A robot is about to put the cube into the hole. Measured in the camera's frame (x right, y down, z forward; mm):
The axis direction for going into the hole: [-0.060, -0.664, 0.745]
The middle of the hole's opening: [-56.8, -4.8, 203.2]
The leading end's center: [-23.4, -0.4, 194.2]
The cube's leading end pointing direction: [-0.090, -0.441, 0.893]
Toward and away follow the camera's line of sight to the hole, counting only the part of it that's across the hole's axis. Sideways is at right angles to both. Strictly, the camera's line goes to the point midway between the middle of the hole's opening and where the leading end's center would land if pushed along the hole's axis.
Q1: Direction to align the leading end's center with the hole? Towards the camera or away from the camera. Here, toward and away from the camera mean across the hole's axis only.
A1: away

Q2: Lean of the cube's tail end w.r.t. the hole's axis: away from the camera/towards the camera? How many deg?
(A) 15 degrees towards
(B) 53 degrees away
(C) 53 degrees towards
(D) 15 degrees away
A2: A

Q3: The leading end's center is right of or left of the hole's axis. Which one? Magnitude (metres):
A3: right, 0.031 m

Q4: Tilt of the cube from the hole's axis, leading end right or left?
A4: right
